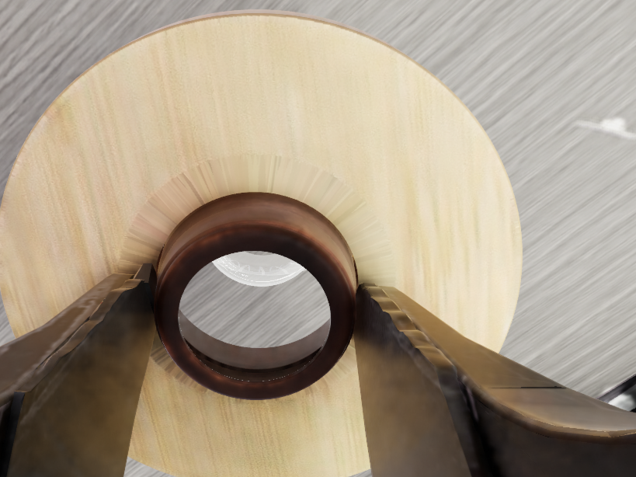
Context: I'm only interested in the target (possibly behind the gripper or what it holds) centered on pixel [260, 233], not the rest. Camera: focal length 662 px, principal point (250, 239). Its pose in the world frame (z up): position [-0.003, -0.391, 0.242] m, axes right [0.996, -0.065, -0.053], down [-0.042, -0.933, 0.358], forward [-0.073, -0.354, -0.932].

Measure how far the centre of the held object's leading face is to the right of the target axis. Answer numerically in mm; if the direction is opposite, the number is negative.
0.1
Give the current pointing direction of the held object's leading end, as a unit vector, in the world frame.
[-0.02, 0.03, -1.00]
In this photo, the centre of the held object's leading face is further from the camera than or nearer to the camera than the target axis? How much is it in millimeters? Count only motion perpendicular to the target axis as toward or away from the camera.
0.2 mm nearer
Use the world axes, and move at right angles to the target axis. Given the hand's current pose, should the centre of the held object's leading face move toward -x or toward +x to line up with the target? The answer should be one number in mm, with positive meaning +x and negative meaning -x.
-0.2
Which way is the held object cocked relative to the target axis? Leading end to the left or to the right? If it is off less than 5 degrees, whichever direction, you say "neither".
neither
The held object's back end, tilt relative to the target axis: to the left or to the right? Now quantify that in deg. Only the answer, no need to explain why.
1 degree right
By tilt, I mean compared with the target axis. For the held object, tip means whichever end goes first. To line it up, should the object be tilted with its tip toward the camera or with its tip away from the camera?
Tilt it 2° with its tip away from the camera.
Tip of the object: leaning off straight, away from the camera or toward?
Toward
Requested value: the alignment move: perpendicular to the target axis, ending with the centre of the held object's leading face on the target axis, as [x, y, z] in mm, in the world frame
[-0.2, -0.2, 0.0]
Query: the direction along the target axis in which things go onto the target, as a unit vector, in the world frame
[0.00, 0.00, -1.00]
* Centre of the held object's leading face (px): (257, 266)
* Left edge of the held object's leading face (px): (14, 241)
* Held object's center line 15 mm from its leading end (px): (255, 293)
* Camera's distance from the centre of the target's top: 18.6 cm
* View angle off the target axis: 21 degrees
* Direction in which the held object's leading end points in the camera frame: [0.03, -0.39, 0.92]
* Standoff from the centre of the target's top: 23.3 mm
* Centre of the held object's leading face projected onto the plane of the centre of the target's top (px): (260, 233)
